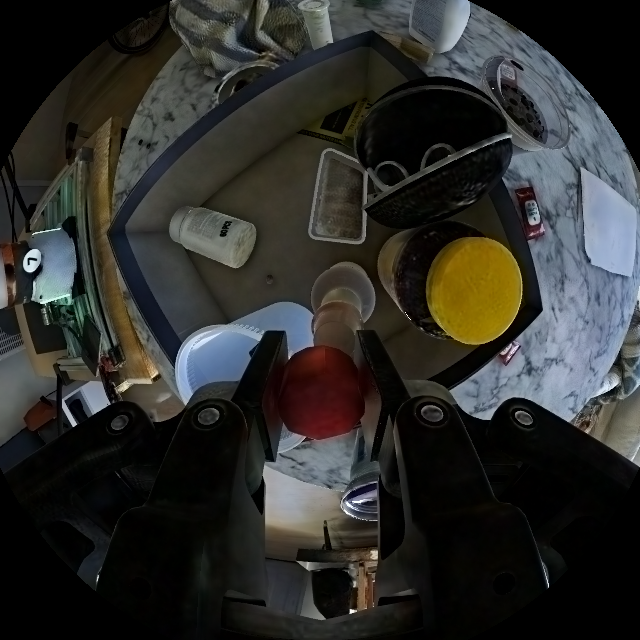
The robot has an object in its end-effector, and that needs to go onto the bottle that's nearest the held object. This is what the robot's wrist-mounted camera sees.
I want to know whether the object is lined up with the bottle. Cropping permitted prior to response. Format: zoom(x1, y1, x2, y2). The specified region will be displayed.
zoom(240, 280, 400, 440)
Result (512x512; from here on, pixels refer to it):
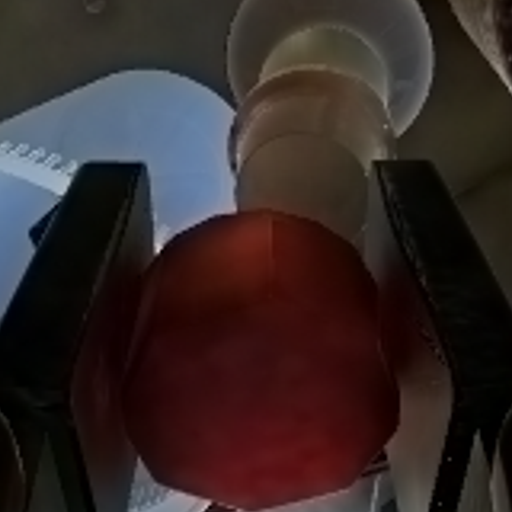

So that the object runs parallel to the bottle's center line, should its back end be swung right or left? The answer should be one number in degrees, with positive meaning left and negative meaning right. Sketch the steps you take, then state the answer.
Leading end at (257, 319)
10 mm back along its center line: (258, 385)
If it were straight, that would be at (241, 376)
The difference has a component of 18.1 px right
At about 11.46 px/mm, that's 18.1 / 11.46 = 1.6 mm
Its back end leans asin(1.6 / 10) = 9° that way, so its leading end points left
Final answer: +9

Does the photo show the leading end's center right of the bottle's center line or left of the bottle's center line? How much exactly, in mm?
1.9 mm left

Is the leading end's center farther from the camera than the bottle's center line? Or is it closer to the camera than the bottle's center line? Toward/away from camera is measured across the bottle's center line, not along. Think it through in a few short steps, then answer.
Leading end at (257, 319), bottle at (303, 198)
Gap along the axis ≈ 28.3 mm
Pushed straight on, it lands at (285, 209)
Its miss has a component of 14.3 px farther from the camera
Scale that way ≈ 7.04 px/mm
Offset = 14.3 / 7.04 = 2.0 mm
Final answer: farther

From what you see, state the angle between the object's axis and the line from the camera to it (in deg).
36

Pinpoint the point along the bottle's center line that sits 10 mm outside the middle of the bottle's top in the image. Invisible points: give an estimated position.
(296, 229)

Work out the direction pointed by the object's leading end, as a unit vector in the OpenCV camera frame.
[-0.01, -0.37, 0.93]

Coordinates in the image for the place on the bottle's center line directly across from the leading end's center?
(279, 306)
